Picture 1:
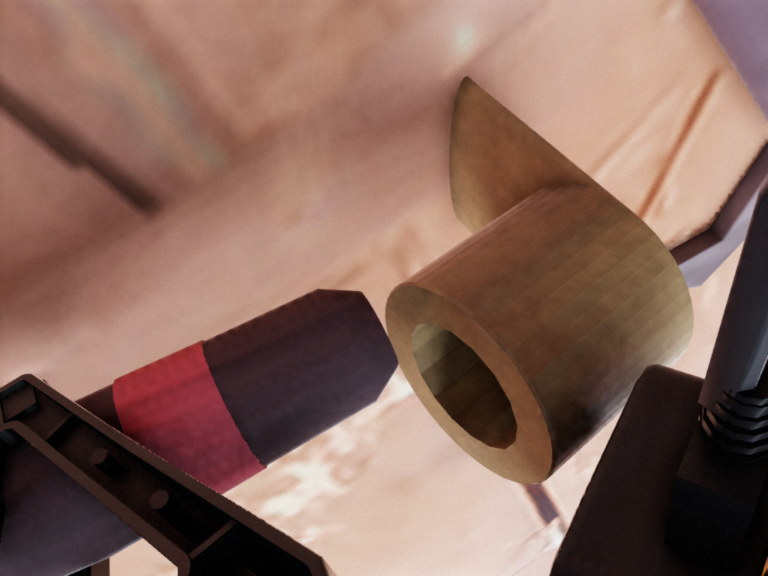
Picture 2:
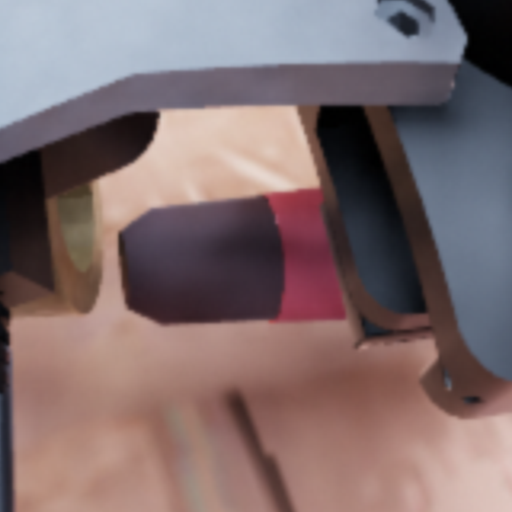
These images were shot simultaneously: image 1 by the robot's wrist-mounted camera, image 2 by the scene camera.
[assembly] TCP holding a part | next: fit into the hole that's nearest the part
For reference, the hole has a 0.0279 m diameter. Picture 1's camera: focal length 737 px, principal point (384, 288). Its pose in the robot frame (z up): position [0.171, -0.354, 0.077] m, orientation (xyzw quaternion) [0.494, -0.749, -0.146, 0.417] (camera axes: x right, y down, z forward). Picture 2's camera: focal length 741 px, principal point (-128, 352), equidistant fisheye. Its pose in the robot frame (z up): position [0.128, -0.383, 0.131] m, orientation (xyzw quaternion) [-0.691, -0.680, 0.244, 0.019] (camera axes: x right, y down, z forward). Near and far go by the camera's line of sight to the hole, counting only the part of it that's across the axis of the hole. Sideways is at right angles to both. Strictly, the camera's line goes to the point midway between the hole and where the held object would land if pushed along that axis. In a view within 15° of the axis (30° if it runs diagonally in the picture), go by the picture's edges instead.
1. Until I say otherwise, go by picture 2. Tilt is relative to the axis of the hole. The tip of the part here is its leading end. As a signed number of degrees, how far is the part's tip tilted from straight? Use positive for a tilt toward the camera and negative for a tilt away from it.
+17.1°

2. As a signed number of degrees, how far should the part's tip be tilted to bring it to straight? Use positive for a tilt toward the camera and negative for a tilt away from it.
-17.1°

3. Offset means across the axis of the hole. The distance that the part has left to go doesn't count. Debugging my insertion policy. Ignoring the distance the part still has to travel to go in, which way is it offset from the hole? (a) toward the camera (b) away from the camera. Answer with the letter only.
b

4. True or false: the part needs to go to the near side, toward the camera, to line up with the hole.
True

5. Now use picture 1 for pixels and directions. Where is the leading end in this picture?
(378, 328)

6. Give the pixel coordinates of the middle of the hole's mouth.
(461, 386)

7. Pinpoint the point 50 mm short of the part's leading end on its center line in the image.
(134, 455)

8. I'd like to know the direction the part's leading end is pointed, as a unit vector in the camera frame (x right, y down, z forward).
[0.88, -0.45, 0.13]

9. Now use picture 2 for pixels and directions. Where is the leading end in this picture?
(123, 269)

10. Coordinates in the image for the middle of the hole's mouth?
(76, 198)

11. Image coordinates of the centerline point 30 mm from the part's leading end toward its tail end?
(264, 258)

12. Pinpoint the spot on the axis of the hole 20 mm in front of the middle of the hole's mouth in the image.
(179, 187)

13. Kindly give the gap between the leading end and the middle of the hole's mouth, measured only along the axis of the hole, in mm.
5.7 mm

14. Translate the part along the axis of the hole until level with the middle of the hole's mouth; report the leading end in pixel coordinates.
(96, 271)

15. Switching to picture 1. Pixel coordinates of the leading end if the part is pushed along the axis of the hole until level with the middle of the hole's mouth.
(401, 312)

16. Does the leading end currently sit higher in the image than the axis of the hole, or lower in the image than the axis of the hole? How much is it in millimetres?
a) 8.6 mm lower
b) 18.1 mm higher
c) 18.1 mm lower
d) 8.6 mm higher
b

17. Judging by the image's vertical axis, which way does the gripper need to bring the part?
Down

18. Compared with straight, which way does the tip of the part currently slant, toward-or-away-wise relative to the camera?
Toward the camera
